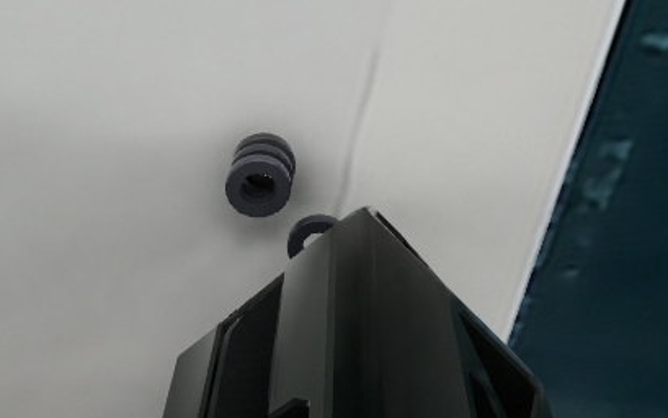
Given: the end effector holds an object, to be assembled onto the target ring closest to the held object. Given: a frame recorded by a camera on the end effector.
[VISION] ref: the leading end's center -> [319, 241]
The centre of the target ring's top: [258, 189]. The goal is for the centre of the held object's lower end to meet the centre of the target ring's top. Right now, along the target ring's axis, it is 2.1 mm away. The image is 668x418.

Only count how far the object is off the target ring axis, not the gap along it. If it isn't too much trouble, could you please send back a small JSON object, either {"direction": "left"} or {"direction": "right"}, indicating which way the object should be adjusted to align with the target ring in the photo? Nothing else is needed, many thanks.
{"direction": "left"}

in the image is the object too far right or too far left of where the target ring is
too far right

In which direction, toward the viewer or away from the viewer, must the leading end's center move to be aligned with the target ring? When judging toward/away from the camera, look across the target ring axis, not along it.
Toward

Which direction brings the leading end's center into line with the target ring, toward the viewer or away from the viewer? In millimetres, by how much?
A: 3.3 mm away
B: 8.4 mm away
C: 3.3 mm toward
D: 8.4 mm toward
D
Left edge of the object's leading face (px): [287, 243]
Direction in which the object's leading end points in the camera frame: [0.00, -0.43, 0.90]
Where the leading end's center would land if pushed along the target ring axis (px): [318, 234]
